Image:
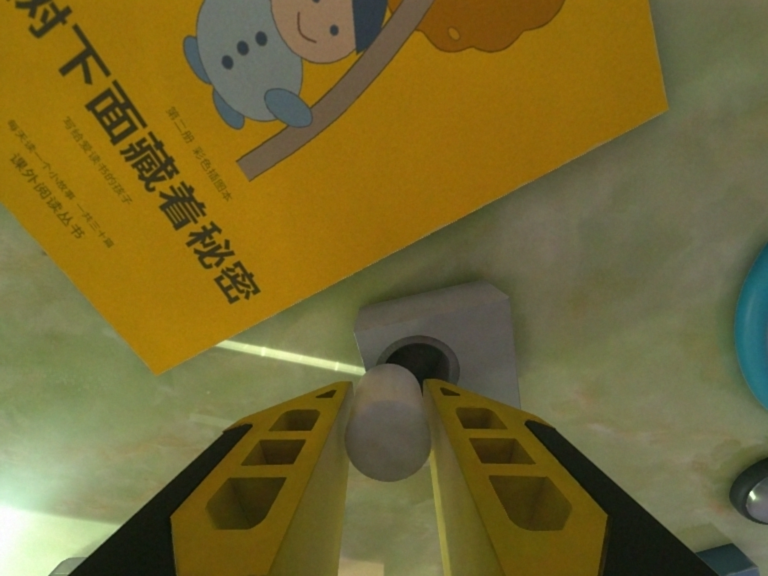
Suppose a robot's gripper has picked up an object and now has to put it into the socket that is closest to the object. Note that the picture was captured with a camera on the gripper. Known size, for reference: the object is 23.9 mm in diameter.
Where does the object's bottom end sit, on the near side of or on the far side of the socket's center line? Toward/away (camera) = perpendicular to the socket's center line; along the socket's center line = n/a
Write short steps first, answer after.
Leading end at (388, 395), socket at (417, 373)
Gap along the axis ≈ 3.2 mm
Pushed straight in, it lands at (388, 389)
Its miss has a component of 13.3 px to the far side
Scale that way ≈ 2.28 px/mm
Offset = 13.3 / 2.28 = 5.8 mm
Answer: Far side
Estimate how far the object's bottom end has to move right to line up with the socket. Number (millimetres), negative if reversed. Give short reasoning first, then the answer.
Leading end at (388, 395), socket at (417, 373)
Gap along the axis ≈ 3.2 mm
Pushed straight in, it lands at (388, 389)
Its miss has a component of 30.6 px left
Scale that way ≈ 2.67 px/mm
Offset = 30.6 / 2.67 = 11.5 mm
Answer: 11.5
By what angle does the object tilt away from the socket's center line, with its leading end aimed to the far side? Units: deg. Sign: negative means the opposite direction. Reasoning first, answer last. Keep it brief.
Leading end at (388, 395)
20 mm back along its center line: (388, 429)
If it were straight, that would be at (389, 442)
The difference has a component of 11.9 px to the near side
At about 2.74 px/mm, that's 11.9 / 2.74 = 4.3 mm
Its rear end leans asin(4.3 / 20) = 12° that way, so its leading end points to the far side
Answer: 12
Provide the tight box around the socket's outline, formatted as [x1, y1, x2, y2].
[382, 342, 451, 402]
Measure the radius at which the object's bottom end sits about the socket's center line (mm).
12.9 mm
